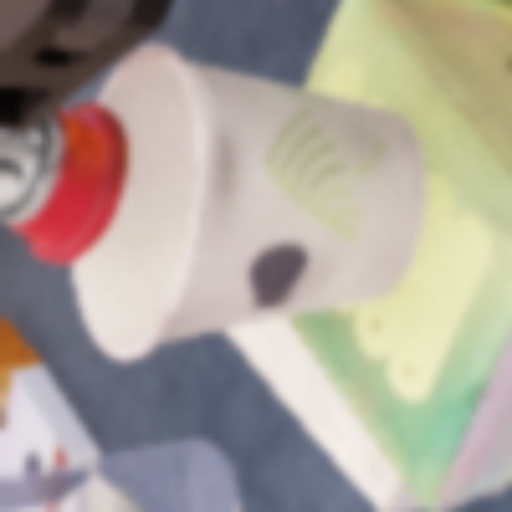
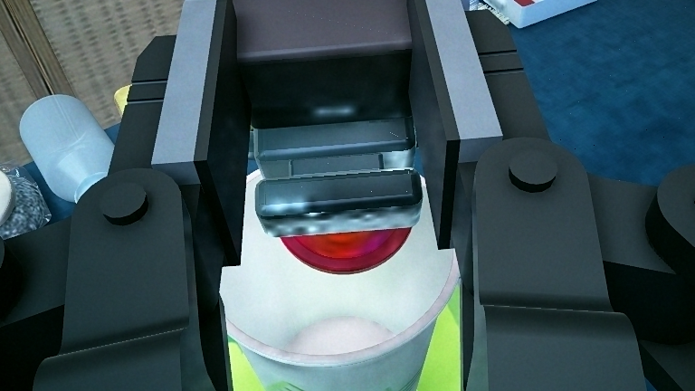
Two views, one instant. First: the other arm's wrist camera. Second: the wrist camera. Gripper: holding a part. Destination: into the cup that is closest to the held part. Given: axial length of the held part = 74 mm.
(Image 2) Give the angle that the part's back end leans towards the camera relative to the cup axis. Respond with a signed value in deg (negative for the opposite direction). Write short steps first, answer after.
Leading end at [344, 208]
50 mm back along its center line: [332, 113]
If it were straight, that would be at [326, 50]
The difference has a component of 51.9 px nearer to the camera
At about 3.15 px/mm, that's 51.9 / 3.15 = 16.5 mm
Its back end leans asin(16.5 / 50) = 19° that way, so its leading end points further from the camera
=> 19
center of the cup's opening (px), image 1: [131, 202]
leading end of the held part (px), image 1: [82, 185]
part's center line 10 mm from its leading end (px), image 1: [56, 176]
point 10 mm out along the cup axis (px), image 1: [99, 202]
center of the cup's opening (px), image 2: [327, 242]
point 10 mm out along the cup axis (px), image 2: [324, 219]
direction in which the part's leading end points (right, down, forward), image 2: [0.04, 0.38, 0.92]
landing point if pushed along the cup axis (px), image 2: [348, 240]
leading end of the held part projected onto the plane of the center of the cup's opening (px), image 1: [125, 184]
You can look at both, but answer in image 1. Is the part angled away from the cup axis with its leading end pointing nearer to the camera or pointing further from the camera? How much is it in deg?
15° further
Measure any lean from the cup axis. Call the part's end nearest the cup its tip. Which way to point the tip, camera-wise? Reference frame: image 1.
Toward the camera.
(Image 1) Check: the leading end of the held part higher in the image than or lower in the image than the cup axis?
higher
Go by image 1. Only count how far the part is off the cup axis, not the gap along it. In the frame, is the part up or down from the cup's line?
It's up from the line in the frame.
